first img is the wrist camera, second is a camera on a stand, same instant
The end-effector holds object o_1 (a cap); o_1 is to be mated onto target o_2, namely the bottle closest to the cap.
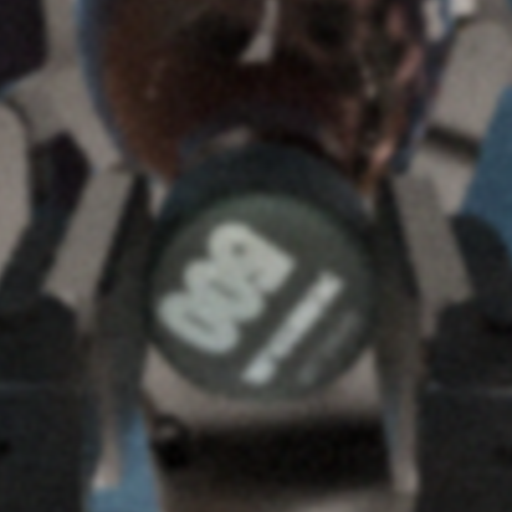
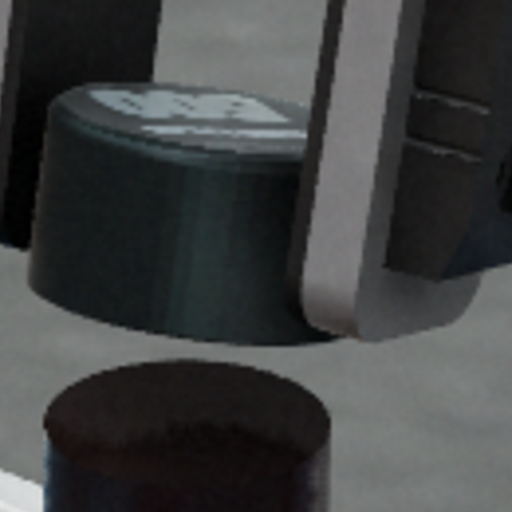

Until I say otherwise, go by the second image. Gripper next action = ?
Tilt the cap's back end 7° left and 12° closer to the camera, pivoting on its leading end. Shift the cap 1 mm closer to the camera. Then push it straight on.

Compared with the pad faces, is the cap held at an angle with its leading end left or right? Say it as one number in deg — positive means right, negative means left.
0
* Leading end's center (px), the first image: (262, 248)
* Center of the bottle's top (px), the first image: (262, 202)
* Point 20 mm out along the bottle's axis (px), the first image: (261, 300)
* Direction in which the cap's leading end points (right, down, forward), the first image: [0.02, -0.23, 0.97]
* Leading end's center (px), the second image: (193, 302)
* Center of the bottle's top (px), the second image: (187, 421)
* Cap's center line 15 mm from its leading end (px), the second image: (217, 127)
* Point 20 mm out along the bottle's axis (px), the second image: (190, 202)
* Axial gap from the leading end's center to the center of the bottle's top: 11 mm
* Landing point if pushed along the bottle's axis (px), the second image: (191, 418)
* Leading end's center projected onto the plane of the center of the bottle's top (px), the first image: (262, 199)
